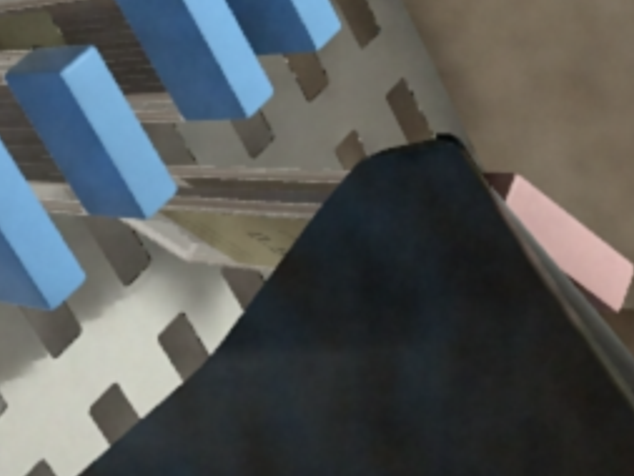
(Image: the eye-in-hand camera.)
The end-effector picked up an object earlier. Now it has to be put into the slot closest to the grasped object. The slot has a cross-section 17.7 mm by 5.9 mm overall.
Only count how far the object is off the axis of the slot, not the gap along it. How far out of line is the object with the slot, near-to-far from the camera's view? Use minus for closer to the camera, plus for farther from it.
+4.2 mm
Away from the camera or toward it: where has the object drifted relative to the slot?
Away from it
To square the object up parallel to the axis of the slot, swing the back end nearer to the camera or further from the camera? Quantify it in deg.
6° further
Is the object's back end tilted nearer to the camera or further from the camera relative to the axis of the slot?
nearer
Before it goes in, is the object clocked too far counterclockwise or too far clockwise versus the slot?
counterclockwise
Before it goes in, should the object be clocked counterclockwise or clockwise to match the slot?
clockwise
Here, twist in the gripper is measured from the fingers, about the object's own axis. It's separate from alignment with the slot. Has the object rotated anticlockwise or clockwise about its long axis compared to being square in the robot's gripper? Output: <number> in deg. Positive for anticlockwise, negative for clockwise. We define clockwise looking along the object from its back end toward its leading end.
12
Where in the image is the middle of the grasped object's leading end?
(146, 214)
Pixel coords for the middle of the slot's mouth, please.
(108, 223)
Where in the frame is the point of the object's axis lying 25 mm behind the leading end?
(256, 222)
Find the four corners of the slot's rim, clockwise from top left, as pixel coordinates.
(59, 184), (90, 156), (153, 261), (125, 290)
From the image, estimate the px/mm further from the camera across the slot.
6.1
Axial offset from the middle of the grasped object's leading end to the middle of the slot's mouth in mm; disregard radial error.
2.6 mm
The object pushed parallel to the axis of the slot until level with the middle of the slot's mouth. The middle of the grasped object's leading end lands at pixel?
(134, 213)
